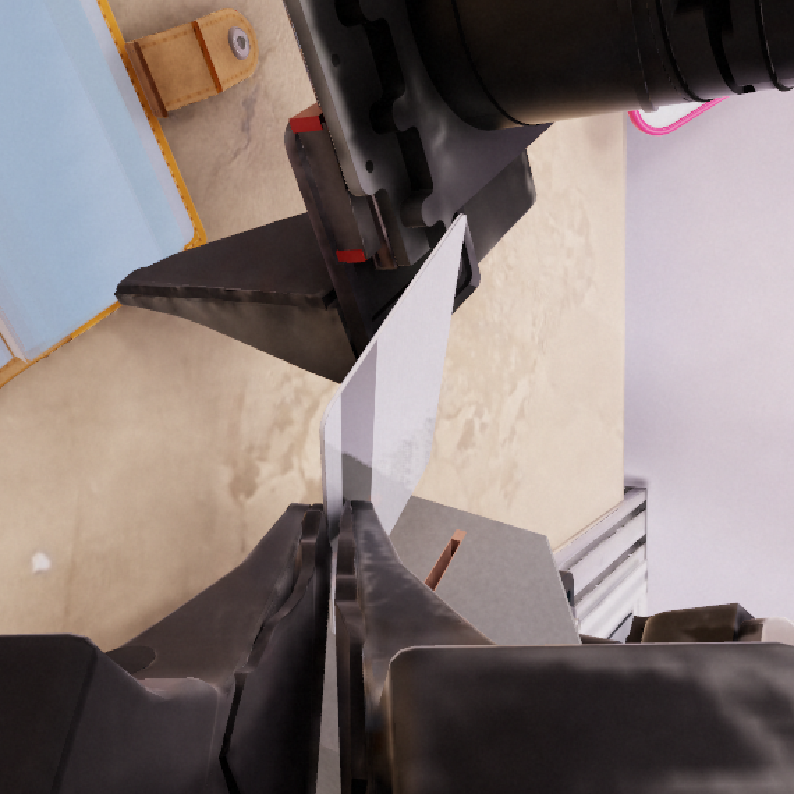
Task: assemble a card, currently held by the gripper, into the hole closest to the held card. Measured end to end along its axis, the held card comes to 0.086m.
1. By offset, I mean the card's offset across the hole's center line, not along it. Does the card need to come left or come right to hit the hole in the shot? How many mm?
Right, 6.8 mm
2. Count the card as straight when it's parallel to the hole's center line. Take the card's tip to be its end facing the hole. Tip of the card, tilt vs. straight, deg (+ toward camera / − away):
-16°
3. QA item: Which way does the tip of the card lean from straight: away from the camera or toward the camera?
The tip leans 16° away from the camera.
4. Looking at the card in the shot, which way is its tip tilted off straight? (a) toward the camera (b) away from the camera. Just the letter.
b
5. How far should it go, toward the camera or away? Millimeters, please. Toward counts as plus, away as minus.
+6.3 mm
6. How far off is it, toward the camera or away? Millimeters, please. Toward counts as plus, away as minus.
-6.3 mm
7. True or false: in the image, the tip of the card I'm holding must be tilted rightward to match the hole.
True
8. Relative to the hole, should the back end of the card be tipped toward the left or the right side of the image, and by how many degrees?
Toward the left side, 4 degrees
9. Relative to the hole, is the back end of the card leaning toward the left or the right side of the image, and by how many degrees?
Toward the right side, 4 degrees
